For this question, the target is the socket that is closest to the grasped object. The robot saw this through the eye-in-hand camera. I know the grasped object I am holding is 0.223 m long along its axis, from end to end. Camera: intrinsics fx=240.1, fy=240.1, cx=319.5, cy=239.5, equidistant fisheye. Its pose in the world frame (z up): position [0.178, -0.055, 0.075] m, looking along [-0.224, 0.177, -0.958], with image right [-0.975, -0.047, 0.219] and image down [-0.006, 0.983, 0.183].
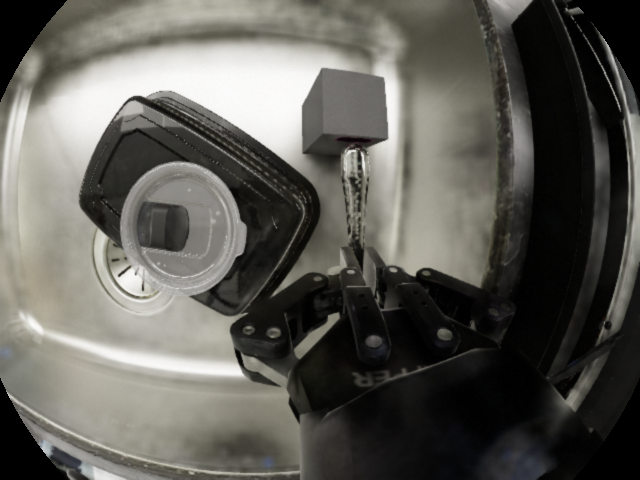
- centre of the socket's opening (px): [354, 140]
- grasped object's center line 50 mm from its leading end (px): [356, 214]
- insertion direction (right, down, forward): [-0.02, -0.98, -0.19]
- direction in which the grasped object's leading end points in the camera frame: [-0.03, -0.98, -0.20]
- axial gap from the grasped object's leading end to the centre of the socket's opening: 2 mm
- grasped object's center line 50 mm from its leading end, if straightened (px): [355, 214]
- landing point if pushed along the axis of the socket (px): [354, 141]

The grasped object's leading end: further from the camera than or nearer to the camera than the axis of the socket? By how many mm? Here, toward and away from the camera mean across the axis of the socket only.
Hard to tell from this view: somewhere between 1 mm nearer and 13 mm further. I'd look again from closer, or from another side.

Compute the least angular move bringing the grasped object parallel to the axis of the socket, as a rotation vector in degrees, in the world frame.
[0, 0, -1]

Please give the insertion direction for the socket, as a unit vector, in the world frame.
[0.07, -1.00, 0.00]

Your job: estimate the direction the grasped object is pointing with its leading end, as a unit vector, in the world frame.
[0.08, -1.00, 0.00]

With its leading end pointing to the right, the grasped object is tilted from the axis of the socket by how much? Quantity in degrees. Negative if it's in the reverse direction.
-0.7

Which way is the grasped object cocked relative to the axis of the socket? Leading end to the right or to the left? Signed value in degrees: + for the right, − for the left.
-0.7
